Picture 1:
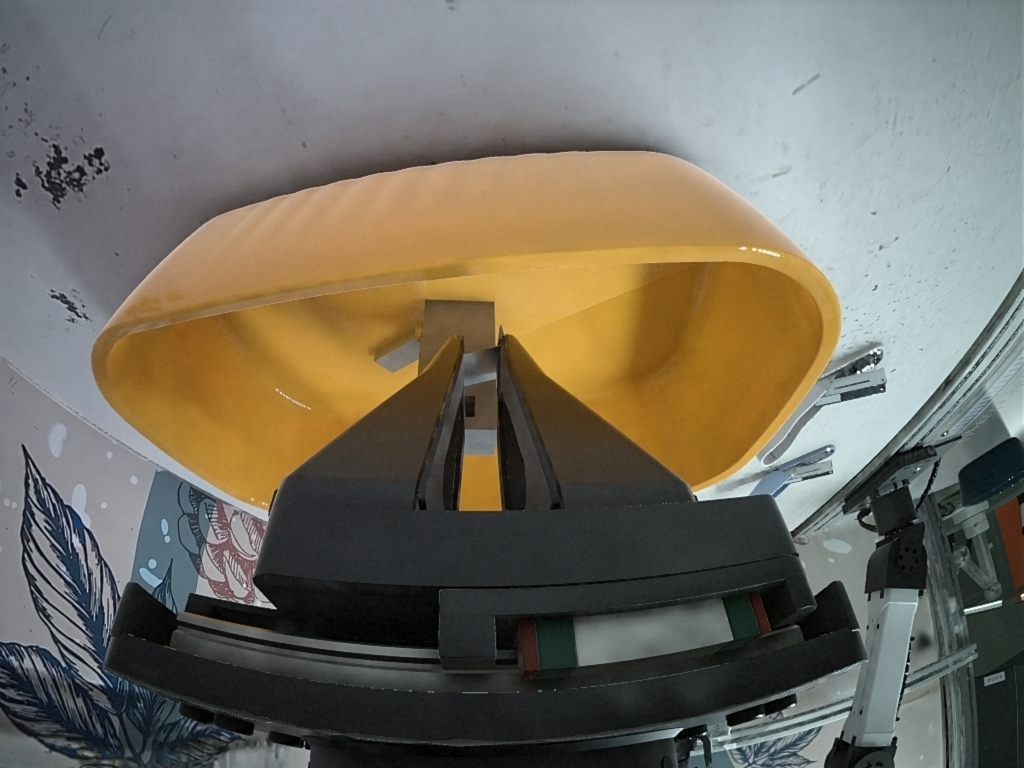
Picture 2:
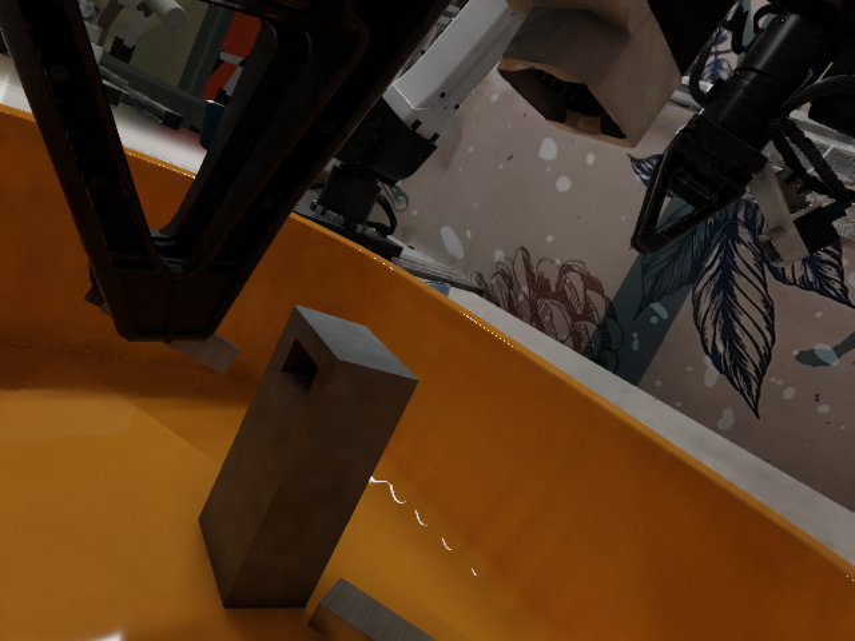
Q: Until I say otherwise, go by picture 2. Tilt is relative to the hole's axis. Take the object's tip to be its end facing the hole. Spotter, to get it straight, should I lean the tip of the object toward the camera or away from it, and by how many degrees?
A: Toward the camera, 8°
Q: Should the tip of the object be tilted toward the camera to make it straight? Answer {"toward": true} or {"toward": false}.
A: {"toward": true}
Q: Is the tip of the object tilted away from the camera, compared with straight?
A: Yes
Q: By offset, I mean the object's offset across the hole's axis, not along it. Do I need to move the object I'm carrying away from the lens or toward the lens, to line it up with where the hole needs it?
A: I need to move it toward the lens.
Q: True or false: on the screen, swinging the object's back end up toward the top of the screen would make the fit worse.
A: True
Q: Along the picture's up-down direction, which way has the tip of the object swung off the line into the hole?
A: Downward
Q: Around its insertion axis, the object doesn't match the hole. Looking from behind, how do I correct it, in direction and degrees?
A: Clockwise by 15°
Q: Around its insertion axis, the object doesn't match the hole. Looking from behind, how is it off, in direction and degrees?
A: Counter-clockwise by 15°
